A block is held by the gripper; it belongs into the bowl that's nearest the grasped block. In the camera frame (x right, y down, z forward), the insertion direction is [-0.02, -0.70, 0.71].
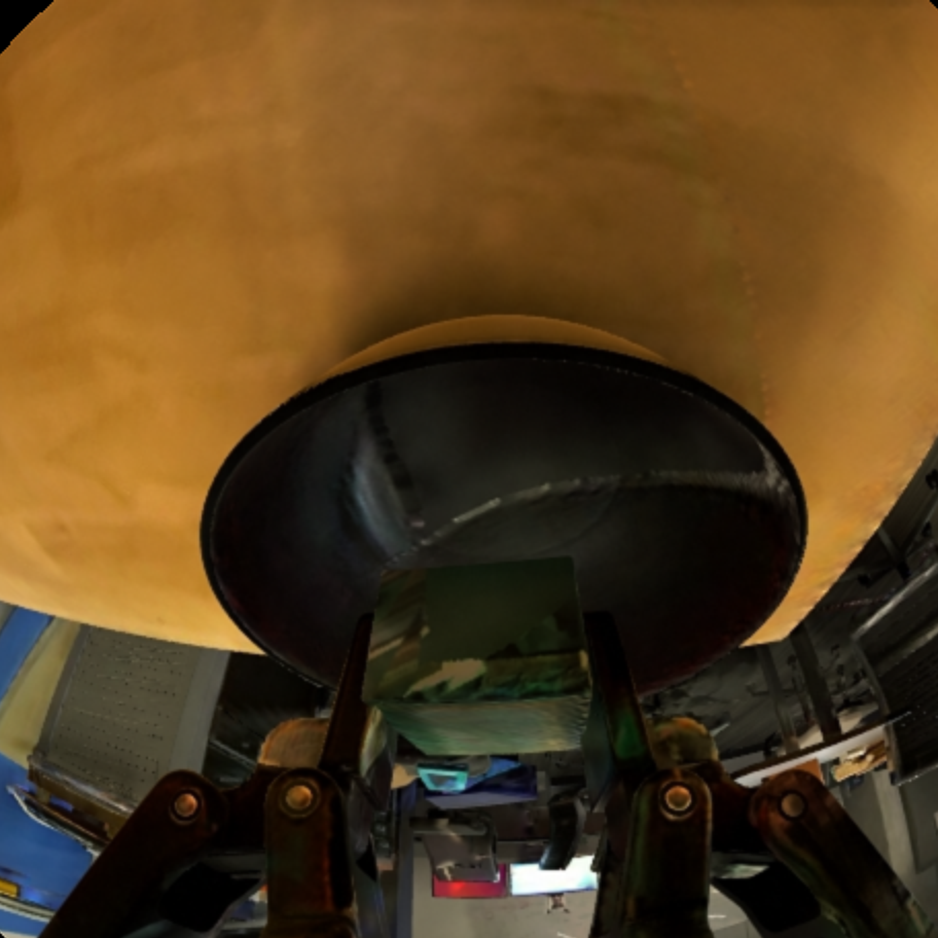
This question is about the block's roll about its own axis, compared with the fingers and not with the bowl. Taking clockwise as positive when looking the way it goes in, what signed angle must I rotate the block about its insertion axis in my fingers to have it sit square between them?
8°
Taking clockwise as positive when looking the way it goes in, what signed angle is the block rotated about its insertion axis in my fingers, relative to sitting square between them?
-8°
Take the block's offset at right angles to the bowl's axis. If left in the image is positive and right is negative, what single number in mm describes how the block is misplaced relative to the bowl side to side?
+5 mm
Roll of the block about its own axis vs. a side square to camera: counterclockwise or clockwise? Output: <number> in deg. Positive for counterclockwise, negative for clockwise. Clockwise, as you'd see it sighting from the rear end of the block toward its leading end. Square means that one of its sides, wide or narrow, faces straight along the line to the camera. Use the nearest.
8
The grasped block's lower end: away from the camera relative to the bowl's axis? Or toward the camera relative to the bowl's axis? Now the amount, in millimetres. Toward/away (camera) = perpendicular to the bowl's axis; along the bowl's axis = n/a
toward, 24 mm
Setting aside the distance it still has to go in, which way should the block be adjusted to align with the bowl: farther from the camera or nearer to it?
Farther
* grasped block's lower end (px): x=489, y=613
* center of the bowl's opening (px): x=509, y=635
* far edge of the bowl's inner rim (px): x=508, y=721
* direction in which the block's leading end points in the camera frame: [-0.01, -0.70, 0.72]
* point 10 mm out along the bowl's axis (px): x=510, y=667
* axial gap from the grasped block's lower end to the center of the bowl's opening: 7 mm
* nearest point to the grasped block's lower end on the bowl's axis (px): x=510, y=657
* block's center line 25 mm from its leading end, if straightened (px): x=490, y=718
